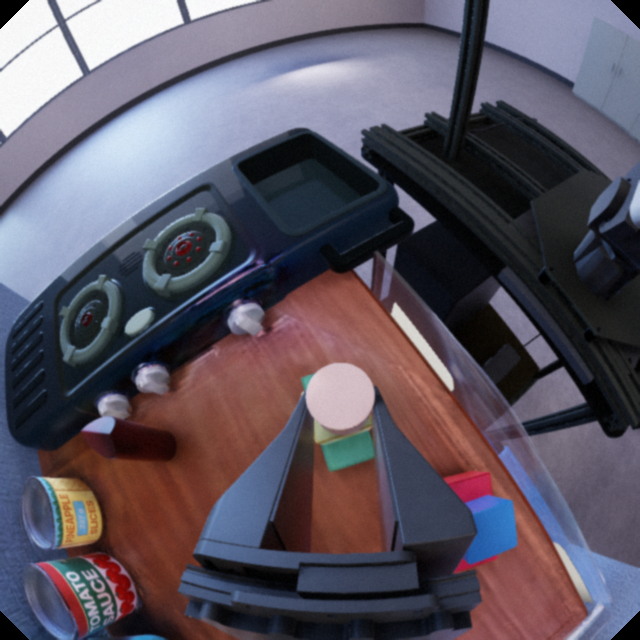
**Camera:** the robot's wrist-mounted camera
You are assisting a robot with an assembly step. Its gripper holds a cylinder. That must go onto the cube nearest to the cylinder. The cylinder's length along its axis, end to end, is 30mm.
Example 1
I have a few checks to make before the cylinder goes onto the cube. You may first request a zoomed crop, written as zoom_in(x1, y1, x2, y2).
zoom_in(270, 340, 420, 490)
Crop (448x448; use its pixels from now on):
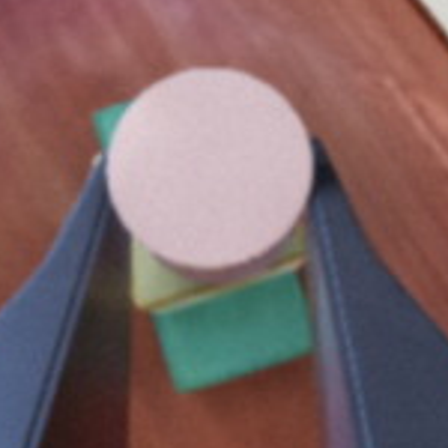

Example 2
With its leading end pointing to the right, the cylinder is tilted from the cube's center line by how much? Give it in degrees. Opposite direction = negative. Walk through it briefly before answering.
Leading end at (216, 201)
20 mm back along its center line: (212, 179)
If it were straight, that would be at (212, 182)
The difference has a component of 0.1 px to the left
At about 6.77 px/mm, that's 0.1 / 6.77 = 0.0 mm
Its back end leans asin(0.0 / 20) = 0° that way
Answer: 0

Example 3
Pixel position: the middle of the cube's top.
(198, 206)

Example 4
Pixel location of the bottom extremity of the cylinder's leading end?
(218, 284)

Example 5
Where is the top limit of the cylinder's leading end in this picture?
(215, 121)

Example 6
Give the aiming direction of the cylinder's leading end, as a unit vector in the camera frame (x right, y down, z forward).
[0.11, 0.45, 0.89]

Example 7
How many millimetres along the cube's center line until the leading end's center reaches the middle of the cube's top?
Can't tell exactly from nearly end-on: about 0 to 4 mm. A side view would help.

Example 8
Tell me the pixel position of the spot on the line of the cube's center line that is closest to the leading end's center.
(197, 205)

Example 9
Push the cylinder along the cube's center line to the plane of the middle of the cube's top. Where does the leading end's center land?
(217, 202)

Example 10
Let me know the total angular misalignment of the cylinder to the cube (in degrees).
1
